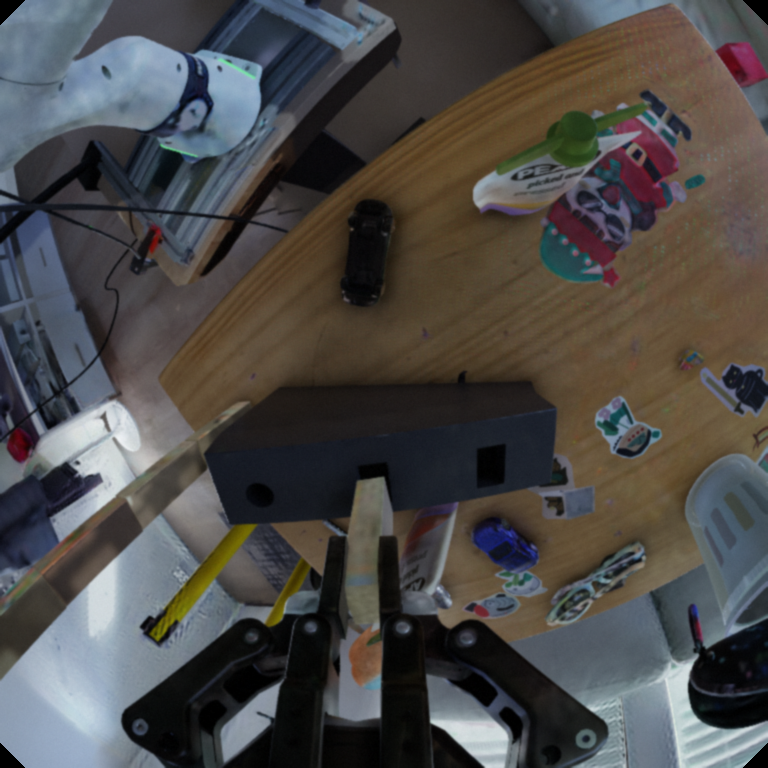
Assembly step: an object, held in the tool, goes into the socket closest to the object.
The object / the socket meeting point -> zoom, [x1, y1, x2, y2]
[270, 440, 490, 660]
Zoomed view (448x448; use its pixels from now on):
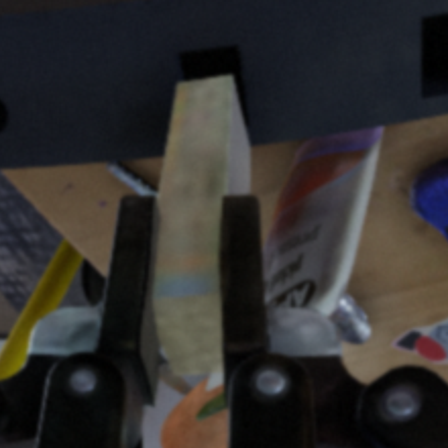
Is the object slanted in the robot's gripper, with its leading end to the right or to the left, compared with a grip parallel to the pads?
right
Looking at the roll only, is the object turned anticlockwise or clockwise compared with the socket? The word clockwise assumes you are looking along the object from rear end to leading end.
anticlockwise
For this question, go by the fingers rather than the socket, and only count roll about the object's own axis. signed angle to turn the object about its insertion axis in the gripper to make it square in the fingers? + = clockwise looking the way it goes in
+9.9°
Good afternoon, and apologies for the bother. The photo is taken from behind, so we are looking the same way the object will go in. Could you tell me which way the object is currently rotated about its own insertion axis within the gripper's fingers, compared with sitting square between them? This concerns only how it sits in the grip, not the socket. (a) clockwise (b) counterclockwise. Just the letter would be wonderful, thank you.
b
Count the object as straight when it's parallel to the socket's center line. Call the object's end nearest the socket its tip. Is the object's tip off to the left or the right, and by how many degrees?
The right, 5.1°
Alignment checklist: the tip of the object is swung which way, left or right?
right
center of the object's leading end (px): [214, 116]
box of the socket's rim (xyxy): [174, 44, 249, 133]
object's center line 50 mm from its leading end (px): [202, 246]
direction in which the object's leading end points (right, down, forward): [0.03, -0.29, 0.96]
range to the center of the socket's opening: 21.1 cm
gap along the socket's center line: 12.6 mm
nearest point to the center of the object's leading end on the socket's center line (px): [214, 116]
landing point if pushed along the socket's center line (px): [212, 91]
